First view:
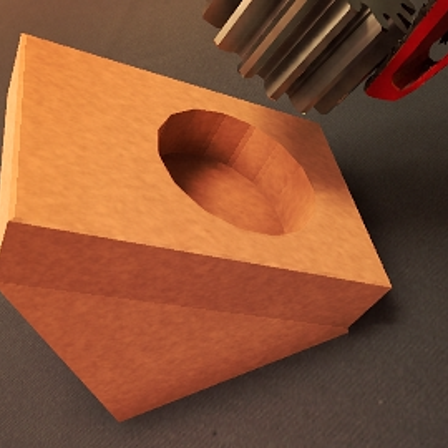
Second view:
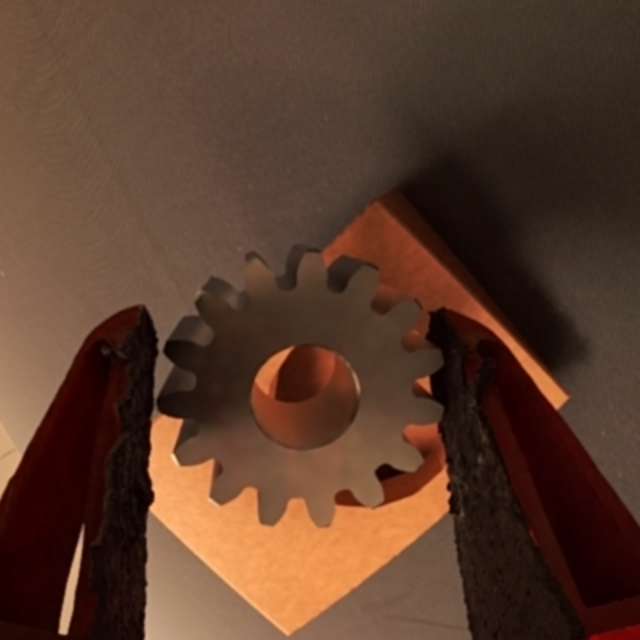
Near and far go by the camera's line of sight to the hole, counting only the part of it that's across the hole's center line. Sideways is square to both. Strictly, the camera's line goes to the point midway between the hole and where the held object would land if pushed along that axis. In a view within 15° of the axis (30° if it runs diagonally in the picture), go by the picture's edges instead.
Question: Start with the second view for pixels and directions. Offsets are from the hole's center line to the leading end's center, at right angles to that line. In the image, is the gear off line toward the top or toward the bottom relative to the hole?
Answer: Toward the top
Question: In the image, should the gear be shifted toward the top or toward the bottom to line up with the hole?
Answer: Toward the bottom
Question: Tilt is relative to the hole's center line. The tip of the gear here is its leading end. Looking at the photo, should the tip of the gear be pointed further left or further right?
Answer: It should be pointed further right.
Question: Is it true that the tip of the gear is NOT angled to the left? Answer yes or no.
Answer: no
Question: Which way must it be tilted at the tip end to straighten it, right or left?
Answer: right
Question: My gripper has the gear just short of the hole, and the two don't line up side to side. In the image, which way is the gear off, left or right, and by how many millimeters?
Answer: Left, 13.2 mm
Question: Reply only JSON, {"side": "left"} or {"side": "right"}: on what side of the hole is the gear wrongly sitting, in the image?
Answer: {"side": "left"}
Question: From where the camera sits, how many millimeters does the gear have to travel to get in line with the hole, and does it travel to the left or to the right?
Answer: 13.2 mm, to the right
